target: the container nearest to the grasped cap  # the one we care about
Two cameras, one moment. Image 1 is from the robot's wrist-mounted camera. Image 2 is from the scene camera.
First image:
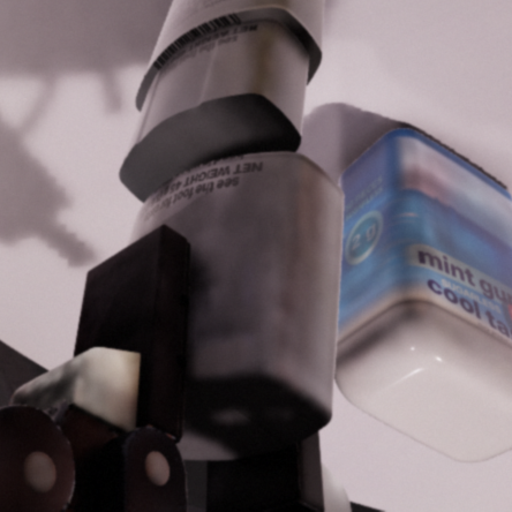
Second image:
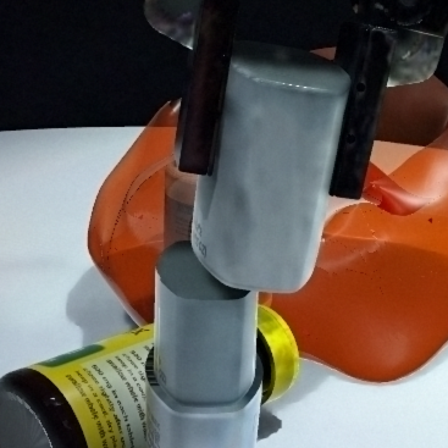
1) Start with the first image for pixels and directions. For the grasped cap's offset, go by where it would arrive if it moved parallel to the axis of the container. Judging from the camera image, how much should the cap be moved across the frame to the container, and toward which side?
7.6 mm toward the left

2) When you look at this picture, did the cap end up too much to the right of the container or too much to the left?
right

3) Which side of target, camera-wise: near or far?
Far.

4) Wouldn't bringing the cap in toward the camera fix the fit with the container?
Yes

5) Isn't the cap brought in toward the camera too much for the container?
No

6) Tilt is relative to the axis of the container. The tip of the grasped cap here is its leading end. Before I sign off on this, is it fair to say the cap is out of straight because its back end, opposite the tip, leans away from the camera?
Yes

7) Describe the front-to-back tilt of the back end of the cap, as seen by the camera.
Leaning away from the camera

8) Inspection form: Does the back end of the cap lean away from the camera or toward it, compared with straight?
The back end leans 6.5° away from the camera.
